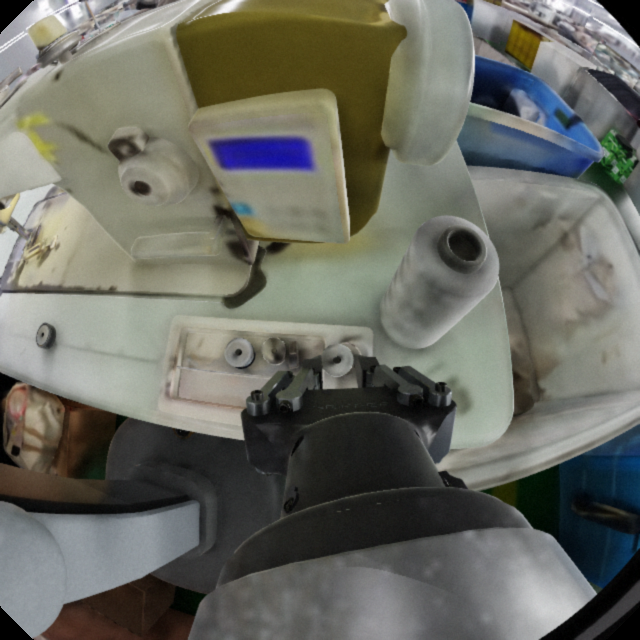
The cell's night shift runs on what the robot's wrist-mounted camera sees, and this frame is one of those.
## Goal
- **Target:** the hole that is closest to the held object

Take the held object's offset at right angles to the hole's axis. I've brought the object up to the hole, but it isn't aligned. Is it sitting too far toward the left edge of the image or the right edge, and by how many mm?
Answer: The left edge, 7 mm
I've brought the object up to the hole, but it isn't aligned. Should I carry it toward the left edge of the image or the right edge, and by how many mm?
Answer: The right edge, 7 mm
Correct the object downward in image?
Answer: No
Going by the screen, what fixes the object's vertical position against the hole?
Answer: Bring it higher
